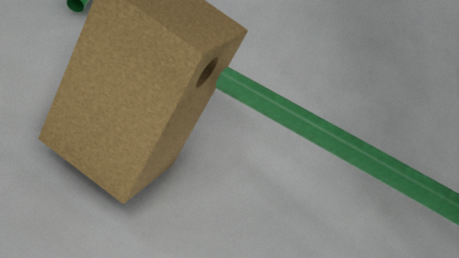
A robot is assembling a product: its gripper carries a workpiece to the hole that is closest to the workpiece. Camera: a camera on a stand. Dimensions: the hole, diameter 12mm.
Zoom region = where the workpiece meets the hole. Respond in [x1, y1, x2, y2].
[170, 20, 310, 160]
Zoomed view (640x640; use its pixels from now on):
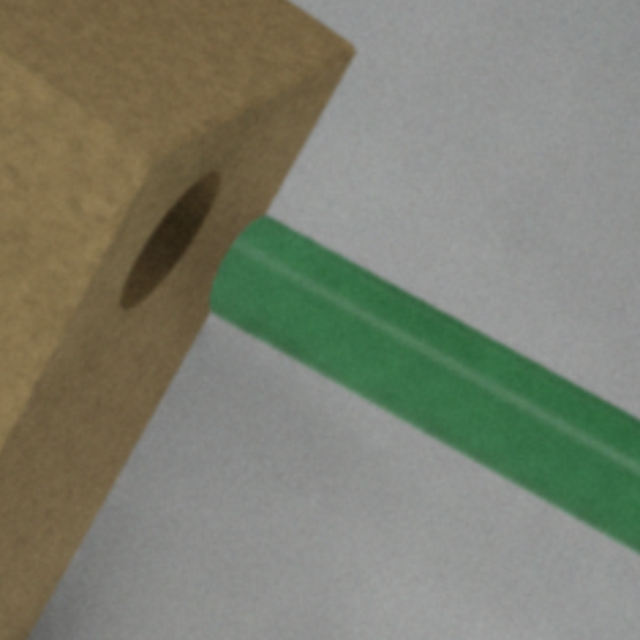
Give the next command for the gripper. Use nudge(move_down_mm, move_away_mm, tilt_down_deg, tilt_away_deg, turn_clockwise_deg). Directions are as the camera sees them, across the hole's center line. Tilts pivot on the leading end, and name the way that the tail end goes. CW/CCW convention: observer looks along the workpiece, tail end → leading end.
nudge(1.5, 2.3, 5, 9, 0)
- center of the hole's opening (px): (170, 240)
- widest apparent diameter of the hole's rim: 167 px
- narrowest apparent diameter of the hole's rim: 37 px
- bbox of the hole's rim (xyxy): [120, 171, 220, 309]
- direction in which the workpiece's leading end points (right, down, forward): [-0.82, -0.49, 0.30]
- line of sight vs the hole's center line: 77°
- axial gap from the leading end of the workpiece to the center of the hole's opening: 6 mm
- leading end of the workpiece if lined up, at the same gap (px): (235, 287)
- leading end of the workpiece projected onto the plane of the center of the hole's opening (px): (176, 219)
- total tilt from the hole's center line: 10°
